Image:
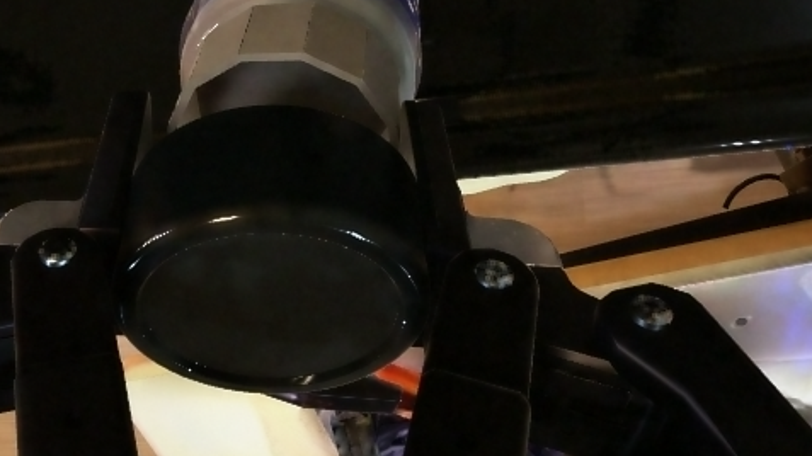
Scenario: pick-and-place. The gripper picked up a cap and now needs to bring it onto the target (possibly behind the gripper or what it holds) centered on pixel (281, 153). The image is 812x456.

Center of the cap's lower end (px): (275, 203)
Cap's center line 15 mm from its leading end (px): (272, 282)
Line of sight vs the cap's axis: 49°
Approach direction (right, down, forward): [0.17, -0.56, 0.81]
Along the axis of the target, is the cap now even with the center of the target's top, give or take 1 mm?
No
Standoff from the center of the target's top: 13 mm
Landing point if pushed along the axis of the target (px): (285, 155)
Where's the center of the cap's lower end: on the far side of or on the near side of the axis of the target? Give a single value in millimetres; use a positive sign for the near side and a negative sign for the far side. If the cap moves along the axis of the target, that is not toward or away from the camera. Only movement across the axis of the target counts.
0
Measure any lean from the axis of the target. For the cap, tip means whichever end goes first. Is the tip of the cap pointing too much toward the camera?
Yes
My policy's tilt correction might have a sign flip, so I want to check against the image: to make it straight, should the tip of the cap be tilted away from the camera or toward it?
The tip should be tilted away from the camera.
